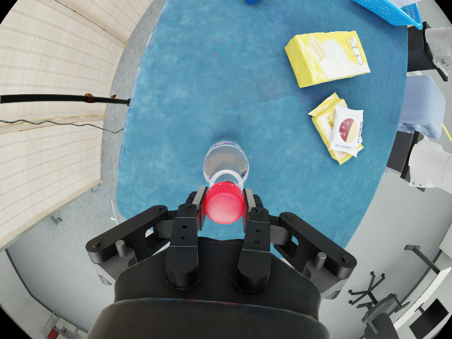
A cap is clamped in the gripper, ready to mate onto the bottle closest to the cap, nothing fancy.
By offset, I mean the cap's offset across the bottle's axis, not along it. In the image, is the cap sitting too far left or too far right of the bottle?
Left
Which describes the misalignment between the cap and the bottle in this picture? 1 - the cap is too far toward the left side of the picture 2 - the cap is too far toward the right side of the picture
1
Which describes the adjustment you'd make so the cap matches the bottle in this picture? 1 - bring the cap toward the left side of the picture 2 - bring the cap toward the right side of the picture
2
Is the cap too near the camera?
Yes
